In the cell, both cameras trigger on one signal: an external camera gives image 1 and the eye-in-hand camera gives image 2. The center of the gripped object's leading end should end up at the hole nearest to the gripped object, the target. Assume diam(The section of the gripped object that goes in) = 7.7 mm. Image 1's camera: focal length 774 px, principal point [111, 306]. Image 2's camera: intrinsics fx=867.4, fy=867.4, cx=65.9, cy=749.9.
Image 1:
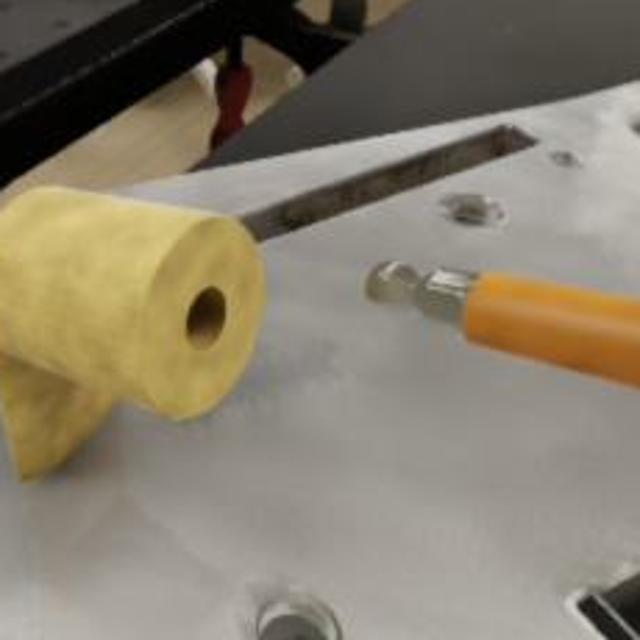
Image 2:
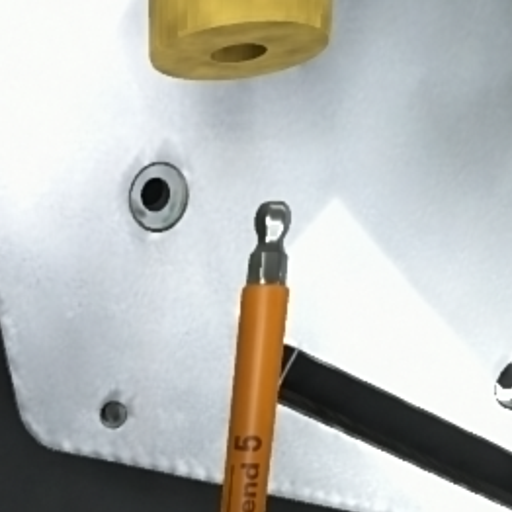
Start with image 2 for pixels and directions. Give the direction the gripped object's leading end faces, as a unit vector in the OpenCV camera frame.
[0.03, -0.93, -0.37]
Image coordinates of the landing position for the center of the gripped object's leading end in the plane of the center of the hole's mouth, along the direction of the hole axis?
[281, 33]
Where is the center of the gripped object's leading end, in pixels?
[274, 203]
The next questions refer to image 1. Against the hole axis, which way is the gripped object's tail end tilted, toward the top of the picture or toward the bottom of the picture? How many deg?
down, 2°
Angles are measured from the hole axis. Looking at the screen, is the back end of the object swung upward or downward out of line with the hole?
downward
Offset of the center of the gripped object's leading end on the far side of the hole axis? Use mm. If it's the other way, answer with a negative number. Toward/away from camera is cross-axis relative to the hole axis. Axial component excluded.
-1.5
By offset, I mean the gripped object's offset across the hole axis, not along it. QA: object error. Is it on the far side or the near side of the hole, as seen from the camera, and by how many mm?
Near side, 1.5 mm
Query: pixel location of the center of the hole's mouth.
[206, 319]
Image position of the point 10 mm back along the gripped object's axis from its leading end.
[462, 303]
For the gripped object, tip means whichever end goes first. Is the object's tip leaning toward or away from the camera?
It's leaning away from the camera.
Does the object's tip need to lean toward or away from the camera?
It needs to lean toward the camera.
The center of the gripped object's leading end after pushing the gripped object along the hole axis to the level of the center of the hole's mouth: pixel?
[217, 250]
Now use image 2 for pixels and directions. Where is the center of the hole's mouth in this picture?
[238, 53]
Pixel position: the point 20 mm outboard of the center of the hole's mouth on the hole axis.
[235, 202]
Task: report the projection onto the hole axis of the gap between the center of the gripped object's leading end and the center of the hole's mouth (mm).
21.5 mm
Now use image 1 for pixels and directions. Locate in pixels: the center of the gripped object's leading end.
[373, 282]
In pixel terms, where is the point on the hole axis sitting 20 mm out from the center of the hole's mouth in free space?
[346, 358]
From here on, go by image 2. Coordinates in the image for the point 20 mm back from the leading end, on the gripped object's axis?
[260, 342]
